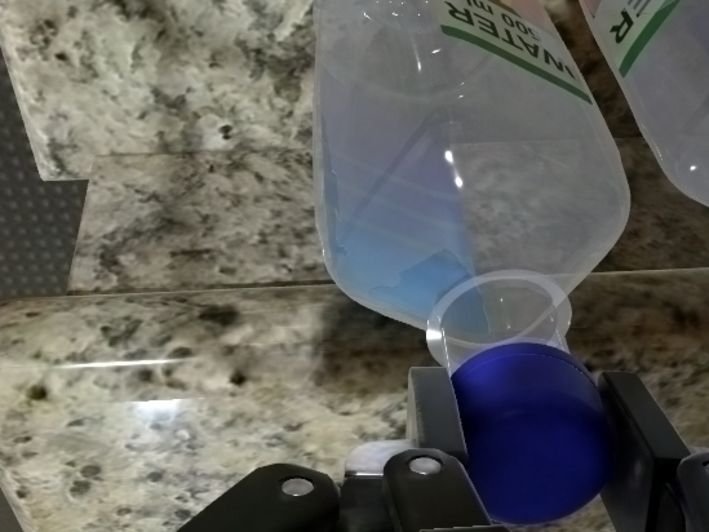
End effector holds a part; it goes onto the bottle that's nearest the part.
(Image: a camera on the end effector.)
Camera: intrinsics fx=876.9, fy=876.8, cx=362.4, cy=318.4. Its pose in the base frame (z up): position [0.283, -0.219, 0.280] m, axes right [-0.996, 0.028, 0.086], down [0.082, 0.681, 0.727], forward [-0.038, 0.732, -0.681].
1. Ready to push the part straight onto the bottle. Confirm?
Not yet. Tilt the part's back end 18° farther from the camera, pivoting on its leading end. Then guide it straight on.
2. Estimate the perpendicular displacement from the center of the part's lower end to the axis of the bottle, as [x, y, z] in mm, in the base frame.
[-0.2, 0.1, 0.0]
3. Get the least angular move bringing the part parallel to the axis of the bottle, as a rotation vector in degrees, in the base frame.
[-17, -6, 0]
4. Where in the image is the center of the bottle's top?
(511, 379)
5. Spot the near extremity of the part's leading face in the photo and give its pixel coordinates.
(501, 343)
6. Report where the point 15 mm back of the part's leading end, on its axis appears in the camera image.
(528, 457)
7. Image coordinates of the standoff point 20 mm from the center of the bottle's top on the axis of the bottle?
(532, 463)
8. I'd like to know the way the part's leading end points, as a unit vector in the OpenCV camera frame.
[0.02, -0.50, 0.86]
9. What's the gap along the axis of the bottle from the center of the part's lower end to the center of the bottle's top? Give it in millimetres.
7.2 mm
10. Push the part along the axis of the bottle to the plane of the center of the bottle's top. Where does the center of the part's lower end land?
(510, 379)
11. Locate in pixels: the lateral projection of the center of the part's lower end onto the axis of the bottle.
(518, 408)
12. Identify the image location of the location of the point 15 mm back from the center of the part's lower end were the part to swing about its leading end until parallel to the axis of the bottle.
(534, 473)
